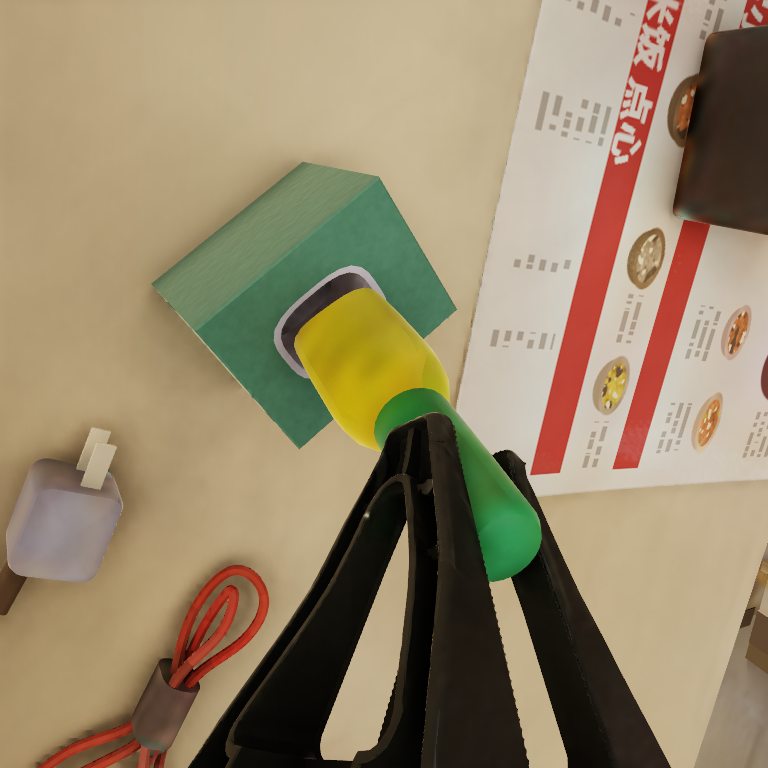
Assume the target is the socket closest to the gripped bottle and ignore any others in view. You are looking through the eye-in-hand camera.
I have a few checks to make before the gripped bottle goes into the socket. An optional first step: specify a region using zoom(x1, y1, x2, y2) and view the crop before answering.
zoom(220, 190, 500, 470)
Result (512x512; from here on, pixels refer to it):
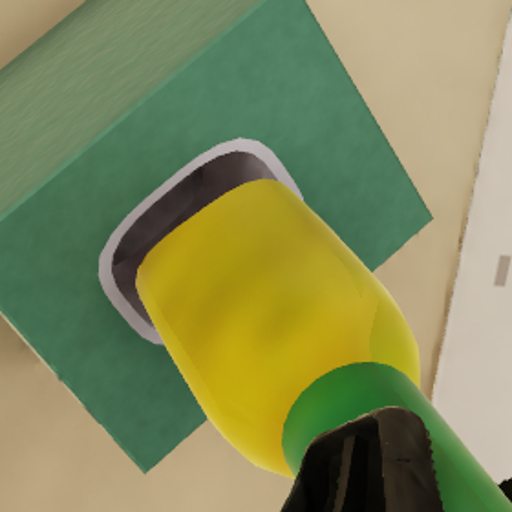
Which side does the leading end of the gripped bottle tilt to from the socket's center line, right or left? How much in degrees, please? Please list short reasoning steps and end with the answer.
Leading end at [225, 256]
50 mm back along its center line: [338, 408]
If it were straight, that would be at [392, 363]
The difference has a component of 51.7 px left
At about 7.1 px/mm, that's 51.7 / 7.1 = 7.3 mm
Its rear end leans asin(7.3 / 50) = 8° that way, so its leading end points right
So: 8° right
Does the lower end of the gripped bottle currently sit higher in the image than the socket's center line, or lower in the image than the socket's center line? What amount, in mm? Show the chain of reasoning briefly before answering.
Leading end at [225, 256], socket at [206, 243]
Gap along the axis ≈ 8.3 mm
Pushed straight in, it lands at [203, 242]
Its miss has a component of 0.5 px up in the image
Scale that way ≈ 5.95 px/mm
Offset = 0.5 / 5.95 = 0.1 mm
So: 0.1 mm higher
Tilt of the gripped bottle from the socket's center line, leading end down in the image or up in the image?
up
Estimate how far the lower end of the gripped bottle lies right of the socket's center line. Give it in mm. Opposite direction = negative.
-0.4
